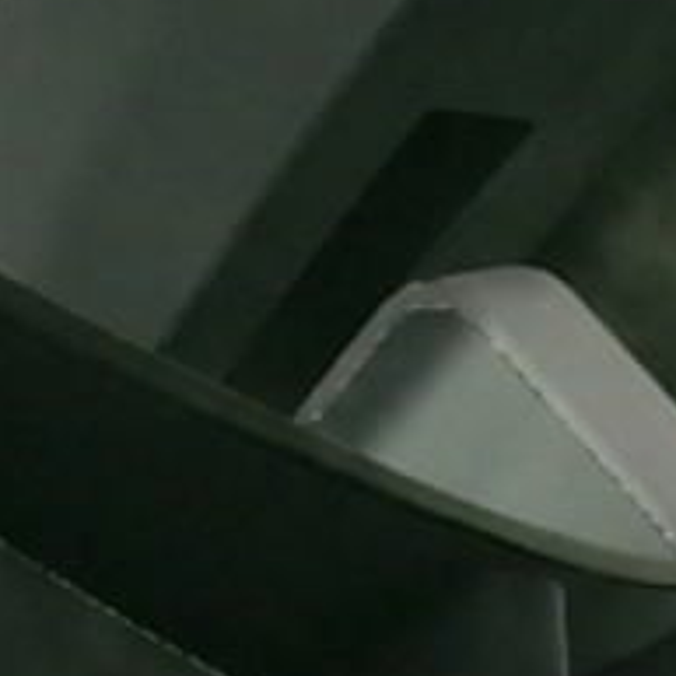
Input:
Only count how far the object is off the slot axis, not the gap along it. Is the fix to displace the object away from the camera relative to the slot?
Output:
No
